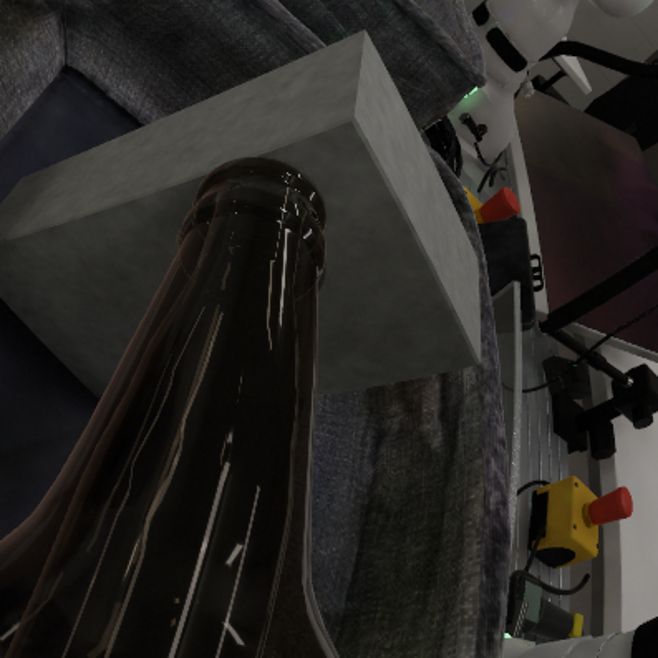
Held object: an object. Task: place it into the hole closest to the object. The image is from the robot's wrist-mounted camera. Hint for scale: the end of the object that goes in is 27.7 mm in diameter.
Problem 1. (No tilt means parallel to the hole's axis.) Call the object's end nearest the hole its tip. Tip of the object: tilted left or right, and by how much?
Left by 4°
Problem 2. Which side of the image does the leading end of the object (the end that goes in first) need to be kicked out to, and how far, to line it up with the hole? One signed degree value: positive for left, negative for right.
-4°
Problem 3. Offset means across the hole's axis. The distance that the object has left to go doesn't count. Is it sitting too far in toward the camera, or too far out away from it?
Too far in toward the camera
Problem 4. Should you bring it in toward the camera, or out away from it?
Out away from it
